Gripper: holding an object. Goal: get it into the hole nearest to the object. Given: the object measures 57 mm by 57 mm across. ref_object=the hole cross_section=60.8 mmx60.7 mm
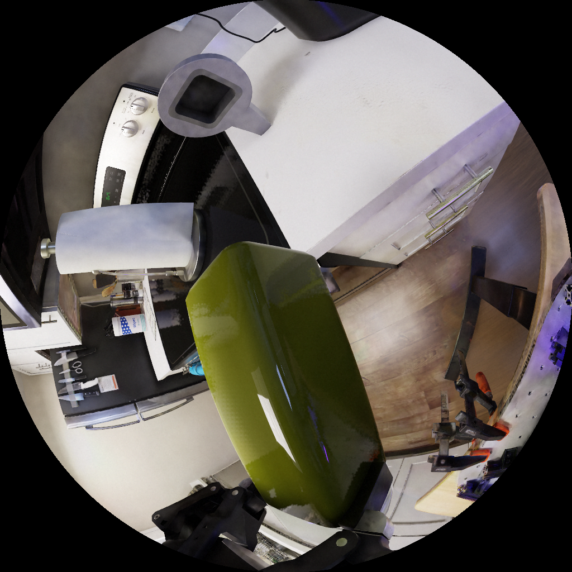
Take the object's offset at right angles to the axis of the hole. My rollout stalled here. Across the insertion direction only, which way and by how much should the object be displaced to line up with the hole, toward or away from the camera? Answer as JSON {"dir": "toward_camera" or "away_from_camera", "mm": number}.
{"dir": "away_from_camera", "mm": 3.5}
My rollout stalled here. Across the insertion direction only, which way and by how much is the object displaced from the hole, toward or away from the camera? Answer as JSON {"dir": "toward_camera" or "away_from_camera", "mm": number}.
{"dir": "toward_camera", "mm": 3.5}
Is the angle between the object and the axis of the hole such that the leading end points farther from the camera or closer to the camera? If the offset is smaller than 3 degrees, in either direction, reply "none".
farther
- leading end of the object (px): [248, 273]
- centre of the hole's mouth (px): [204, 100]
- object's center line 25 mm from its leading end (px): [262, 319]
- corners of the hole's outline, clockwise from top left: [197, 72], [238, 91], [211, 125], [172, 112]
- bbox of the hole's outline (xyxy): [172, 72, 238, 125]
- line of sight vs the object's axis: 68 degrees
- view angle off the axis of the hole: 21 degrees
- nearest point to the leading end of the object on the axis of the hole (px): [248, 275]
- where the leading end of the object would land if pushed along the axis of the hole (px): [204, 98]
